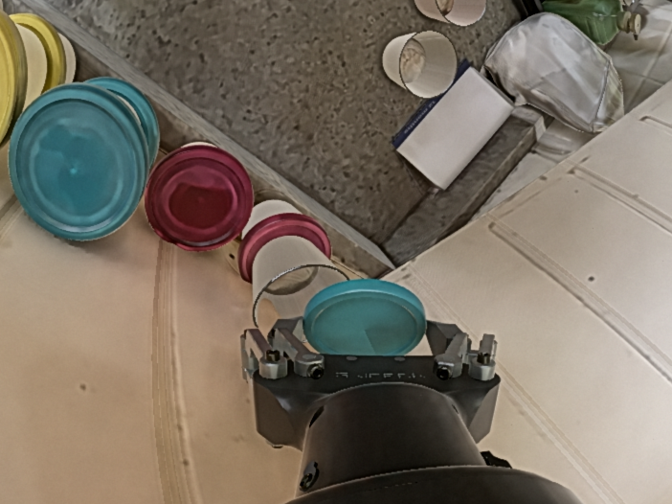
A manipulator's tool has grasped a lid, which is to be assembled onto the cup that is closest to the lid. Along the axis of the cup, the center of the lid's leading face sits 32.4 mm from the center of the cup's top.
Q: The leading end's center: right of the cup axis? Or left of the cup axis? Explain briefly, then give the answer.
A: Leading end at (364, 322), cup at (305, 308)
Gap along the axis ≈ 32.4 mm
Pushed straight on, it lands at (345, 292)
Its miss has a component of 43.2 px right
Scale that way ≈ 1.39 px/mm
Offset = 43.2 / 1.39 = 31.1 mm
Answer: right
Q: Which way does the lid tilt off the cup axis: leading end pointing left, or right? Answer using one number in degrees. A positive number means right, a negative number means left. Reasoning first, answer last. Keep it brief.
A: Leading end at (364, 322)
10 mm back along its center line: (364, 334)
If it were straight, that would be at (371, 333)
The difference has a component of 6.3 px left
At about 1.55 px/mm, that's 6.3 / 1.55 = 4.1 mm
Its tail end leans asin(4.1 / 10) = 24° that way, so its leading end points right
Answer: 24
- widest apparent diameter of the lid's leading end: 123 px
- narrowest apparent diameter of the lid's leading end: 77 px
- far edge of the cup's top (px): (323, 336)
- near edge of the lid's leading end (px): (347, 280)
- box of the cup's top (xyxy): [252, 264, 354, 344]
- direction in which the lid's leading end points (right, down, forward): [-0.02, -0.57, 0.82]
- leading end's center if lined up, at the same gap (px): (320, 341)
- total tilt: 24°
